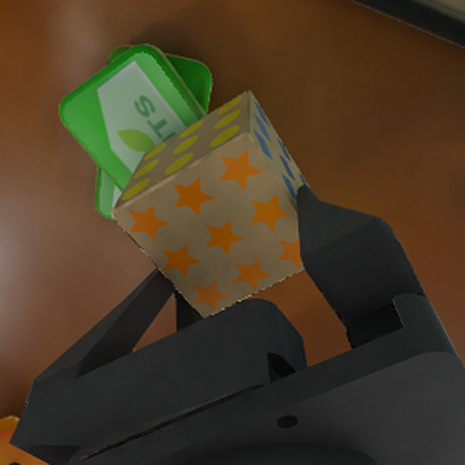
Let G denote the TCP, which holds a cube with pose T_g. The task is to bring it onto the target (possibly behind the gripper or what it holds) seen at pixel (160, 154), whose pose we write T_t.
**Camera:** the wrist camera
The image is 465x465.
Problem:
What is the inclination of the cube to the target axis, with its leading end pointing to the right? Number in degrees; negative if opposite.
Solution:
6
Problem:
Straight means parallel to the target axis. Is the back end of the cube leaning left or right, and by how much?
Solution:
Left, 6°
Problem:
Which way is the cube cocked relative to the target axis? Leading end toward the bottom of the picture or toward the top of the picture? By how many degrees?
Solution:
up, 8 degrees
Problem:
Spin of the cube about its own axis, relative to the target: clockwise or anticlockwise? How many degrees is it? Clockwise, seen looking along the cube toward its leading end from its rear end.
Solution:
clockwise, 2 degrees
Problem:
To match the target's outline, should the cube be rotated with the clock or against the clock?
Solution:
against
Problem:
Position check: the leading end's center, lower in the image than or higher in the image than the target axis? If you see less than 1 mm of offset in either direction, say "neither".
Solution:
lower
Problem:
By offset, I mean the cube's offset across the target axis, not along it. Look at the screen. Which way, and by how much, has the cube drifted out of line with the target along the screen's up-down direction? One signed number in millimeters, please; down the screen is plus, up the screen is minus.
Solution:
+7 mm
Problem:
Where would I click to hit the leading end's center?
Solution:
[230, 173]
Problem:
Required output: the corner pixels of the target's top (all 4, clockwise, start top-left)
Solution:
[49, 109], [146, 37], [257, 194], [171, 251]
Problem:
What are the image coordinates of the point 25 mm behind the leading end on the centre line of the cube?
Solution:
[227, 198]
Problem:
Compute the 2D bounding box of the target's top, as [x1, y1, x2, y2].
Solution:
[49, 37, 257, 251]
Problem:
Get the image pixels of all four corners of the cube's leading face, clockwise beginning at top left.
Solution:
[142, 154], [249, 88], [312, 191], [213, 244]
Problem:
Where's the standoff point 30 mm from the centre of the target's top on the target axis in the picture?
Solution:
[153, 172]
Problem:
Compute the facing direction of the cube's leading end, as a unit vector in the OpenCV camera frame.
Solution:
[-0.03, -0.50, 0.87]
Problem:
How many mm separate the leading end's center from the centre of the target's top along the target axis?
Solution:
Hard to tell when looking along the axis: about 8 to 30 mm. A side view would help.
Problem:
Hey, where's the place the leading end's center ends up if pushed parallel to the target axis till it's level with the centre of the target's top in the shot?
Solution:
[228, 167]
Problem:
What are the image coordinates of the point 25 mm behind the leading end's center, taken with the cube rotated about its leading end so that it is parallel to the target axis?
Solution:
[233, 190]
